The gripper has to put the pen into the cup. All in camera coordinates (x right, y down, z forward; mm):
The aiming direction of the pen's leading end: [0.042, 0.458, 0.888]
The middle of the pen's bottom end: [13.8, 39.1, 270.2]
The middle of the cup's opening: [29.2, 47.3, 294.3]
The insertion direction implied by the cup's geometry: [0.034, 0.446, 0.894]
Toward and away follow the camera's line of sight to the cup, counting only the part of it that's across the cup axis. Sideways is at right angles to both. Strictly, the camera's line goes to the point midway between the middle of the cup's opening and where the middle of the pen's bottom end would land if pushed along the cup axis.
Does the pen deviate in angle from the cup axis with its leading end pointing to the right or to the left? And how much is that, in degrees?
1° right

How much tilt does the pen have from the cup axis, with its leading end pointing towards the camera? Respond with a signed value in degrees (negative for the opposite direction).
1

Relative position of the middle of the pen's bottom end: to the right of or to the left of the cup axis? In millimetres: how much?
14 mm left

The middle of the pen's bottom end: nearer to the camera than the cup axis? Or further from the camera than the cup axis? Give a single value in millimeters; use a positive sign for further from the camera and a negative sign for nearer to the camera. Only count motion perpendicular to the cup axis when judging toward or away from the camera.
-5
